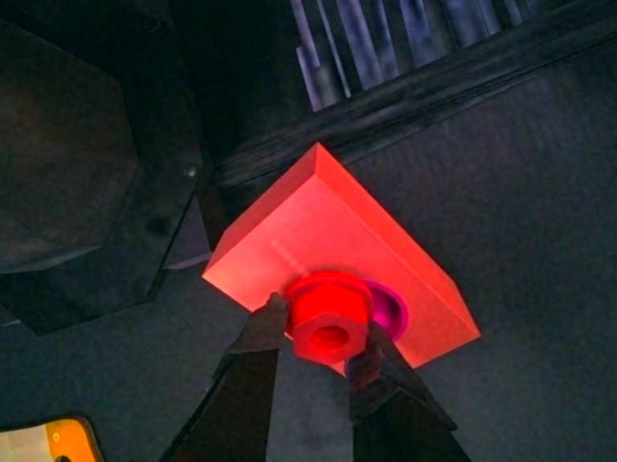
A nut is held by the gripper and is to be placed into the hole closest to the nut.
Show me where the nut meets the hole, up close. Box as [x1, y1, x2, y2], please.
[150, 170, 420, 440]
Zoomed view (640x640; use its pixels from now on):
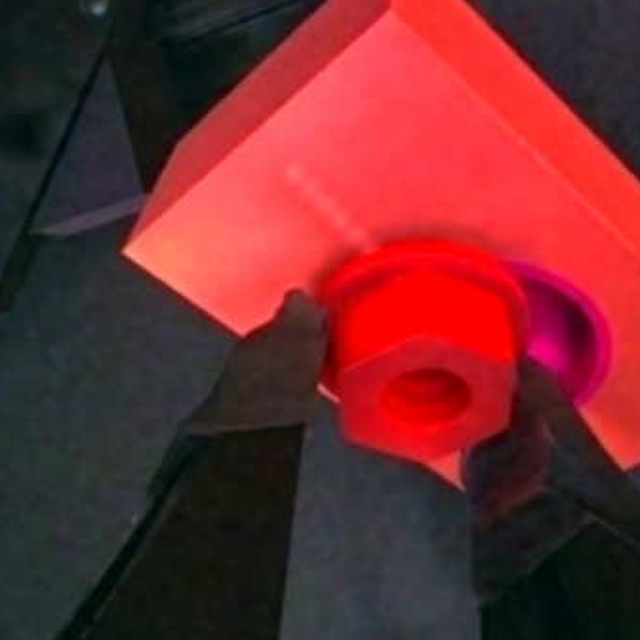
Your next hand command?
Tilt the nut's tail end 5.8° left, pivoting on its leading end. Shift the nut 10.1 mm right and 13.1 mm away from the camera. Then guide it straight in.
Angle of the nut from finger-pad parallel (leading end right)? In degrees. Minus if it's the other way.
-1.5
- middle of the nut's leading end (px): [416, 329]
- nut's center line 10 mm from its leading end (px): [423, 380]
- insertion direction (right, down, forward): [0.05, -0.53, 0.85]
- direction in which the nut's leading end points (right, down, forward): [-0.05, -0.52, 0.85]
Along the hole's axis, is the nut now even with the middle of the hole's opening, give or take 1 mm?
no
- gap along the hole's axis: 6.1 mm
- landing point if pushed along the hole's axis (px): [417, 301]
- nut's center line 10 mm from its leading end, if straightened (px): [416, 381]
